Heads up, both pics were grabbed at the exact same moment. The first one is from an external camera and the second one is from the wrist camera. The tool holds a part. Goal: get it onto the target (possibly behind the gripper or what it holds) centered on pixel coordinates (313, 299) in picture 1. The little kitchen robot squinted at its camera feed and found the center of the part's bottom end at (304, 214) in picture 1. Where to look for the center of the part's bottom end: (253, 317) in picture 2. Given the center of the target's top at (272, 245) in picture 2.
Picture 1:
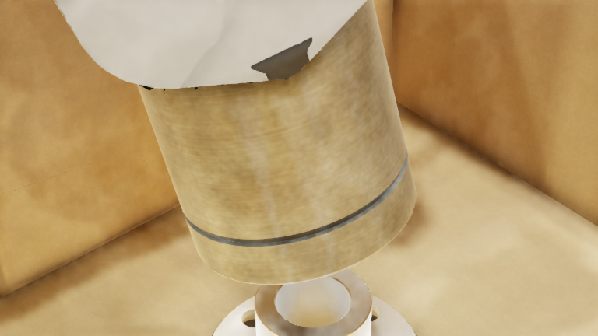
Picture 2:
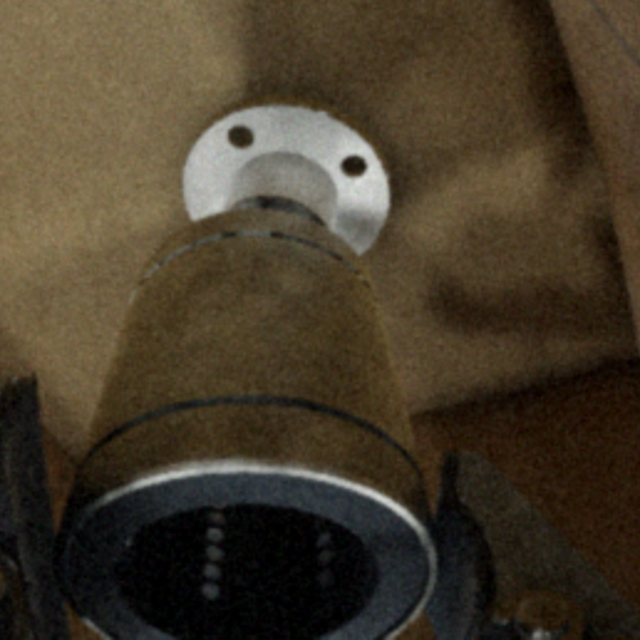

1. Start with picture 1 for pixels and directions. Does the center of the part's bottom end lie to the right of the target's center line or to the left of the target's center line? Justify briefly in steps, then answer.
Leading end at (304, 214), target at (313, 299)
Gap along the axis ≈ 27.1 mm
Pushed straight on, it lands at (306, 300)
Its miss has a component of 6.7 px to the left
Scale that way ≈ 4.15 px/mm
Offset = 6.7 / 4.15 = 1.6 mm
=> left

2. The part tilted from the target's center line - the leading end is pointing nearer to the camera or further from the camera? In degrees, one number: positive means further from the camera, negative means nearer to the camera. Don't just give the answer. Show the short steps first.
If it were straight, the part would be seen about 50° from end-on
It's seen about 57° from end-on
Its back end leans 57 - 50 = 7° further from the camera, so its leading end points nearer to the camera
=> -7

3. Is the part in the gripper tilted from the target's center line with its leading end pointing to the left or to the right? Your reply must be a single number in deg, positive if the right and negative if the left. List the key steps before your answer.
Leading end at (304, 214)
30 mm back along its center line: (271, 100)
If it were straight, that would be at (302, 104)
The difference has a component of 31.3 px to the left
At about 4.74 px/mm, that's 31.3 / 4.74 = 6.6 mm
Its back end leans asin(6.6 / 30) = 13° that way, so its leading end points to the right
=> 13
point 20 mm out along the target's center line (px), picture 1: (312, 237)
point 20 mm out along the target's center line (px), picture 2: (258, 300)
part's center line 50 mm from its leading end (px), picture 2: (249, 489)
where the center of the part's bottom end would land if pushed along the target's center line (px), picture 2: (273, 240)
